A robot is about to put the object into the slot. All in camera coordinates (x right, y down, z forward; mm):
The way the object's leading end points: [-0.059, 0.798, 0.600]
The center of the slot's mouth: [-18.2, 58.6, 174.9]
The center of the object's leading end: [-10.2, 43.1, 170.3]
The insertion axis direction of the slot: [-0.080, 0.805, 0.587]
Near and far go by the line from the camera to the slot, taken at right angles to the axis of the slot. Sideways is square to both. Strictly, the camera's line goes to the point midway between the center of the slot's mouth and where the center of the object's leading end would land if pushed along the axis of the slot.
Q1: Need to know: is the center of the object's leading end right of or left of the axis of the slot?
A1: right

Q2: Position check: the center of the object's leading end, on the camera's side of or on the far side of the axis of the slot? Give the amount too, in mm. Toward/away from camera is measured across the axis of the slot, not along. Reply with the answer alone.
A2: far side, 5.2 mm

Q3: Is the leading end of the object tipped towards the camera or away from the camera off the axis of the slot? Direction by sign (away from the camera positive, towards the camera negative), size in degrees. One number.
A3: 1

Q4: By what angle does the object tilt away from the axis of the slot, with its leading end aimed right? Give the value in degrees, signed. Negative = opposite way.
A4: 1
